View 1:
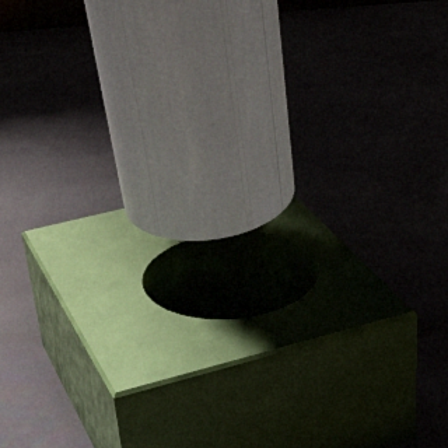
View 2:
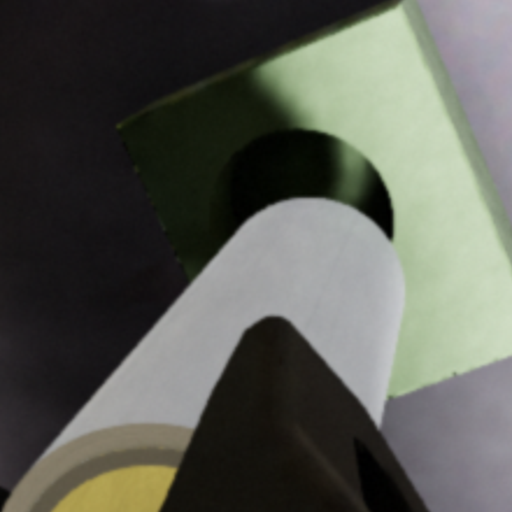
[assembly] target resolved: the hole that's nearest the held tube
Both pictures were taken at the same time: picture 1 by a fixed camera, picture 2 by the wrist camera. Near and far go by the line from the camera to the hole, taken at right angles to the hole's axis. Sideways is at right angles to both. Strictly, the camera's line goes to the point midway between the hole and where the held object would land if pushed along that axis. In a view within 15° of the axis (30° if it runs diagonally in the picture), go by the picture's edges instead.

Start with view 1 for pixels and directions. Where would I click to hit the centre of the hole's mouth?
(230, 272)
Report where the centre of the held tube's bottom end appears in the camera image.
(209, 194)
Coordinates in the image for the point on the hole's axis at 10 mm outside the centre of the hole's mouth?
(226, 219)
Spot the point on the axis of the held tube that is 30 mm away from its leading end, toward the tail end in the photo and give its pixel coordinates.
(184, 24)
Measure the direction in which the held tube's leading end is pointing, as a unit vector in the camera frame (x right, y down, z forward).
[0.10, 0.77, 0.63]
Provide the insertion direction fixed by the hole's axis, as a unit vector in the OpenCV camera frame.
[0.06, 0.81, 0.58]
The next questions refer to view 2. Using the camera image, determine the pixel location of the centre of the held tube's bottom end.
(310, 290)
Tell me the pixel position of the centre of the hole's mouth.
(300, 221)
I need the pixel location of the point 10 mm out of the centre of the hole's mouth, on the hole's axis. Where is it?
(290, 236)
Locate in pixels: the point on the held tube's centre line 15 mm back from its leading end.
(299, 313)
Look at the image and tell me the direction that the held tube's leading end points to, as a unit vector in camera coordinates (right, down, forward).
[0.16, -0.28, 0.95]
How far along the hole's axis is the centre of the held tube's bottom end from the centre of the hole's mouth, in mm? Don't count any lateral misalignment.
10.6 mm
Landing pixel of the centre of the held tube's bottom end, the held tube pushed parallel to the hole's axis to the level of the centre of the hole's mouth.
(320, 271)
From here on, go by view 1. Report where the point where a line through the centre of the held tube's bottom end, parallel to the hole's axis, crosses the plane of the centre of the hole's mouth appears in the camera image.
(214, 250)
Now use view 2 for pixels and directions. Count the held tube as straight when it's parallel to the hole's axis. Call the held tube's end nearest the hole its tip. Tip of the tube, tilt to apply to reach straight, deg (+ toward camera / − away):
4.5°
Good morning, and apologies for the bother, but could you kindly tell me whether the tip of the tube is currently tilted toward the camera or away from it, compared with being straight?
Away
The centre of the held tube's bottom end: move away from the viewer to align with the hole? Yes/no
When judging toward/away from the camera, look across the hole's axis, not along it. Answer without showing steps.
No
